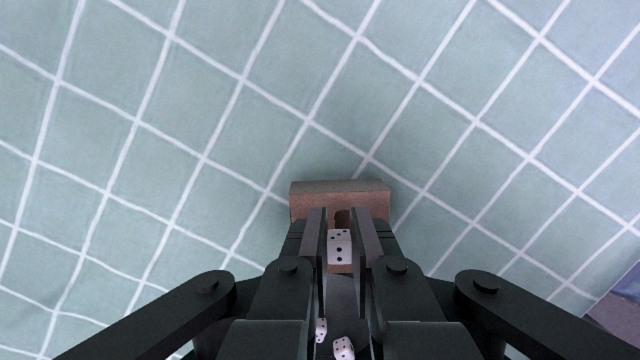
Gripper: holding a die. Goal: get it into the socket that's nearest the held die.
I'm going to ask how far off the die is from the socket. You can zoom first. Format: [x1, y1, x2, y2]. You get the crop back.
[280, 160, 390, 270]
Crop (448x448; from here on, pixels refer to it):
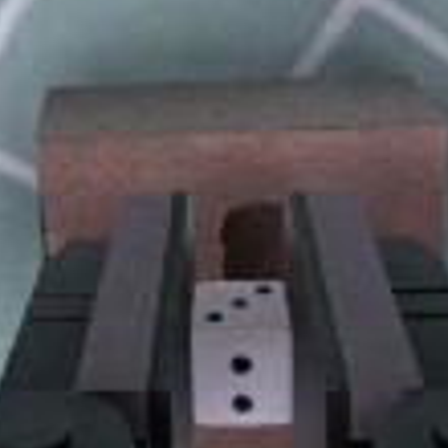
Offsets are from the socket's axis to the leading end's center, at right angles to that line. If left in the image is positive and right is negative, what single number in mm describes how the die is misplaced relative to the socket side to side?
+7.3 mm
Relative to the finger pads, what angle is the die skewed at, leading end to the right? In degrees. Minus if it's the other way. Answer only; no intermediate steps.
0.4
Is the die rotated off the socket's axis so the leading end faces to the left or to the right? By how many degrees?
right, 4.8°
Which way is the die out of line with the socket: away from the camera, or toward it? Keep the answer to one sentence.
It is out of line toward the camera.
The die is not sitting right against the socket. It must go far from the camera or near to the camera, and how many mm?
Far from the camera, by 5.0 mm.
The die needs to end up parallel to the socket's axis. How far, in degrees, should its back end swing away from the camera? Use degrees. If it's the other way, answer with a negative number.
-0.6
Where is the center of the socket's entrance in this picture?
(290, 265)
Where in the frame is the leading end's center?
(240, 322)
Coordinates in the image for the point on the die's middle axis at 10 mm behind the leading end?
(241, 376)
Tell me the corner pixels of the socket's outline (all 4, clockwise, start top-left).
(221, 205), (359, 199), (357, 322), (224, 328)
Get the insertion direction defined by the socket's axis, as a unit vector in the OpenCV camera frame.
[-0.02, -0.29, 0.96]
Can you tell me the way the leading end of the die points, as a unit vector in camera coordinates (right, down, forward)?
[0.05, -0.32, 0.94]
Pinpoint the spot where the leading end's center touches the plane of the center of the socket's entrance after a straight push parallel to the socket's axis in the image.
(225, 243)
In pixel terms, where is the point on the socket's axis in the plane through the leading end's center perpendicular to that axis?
(315, 346)
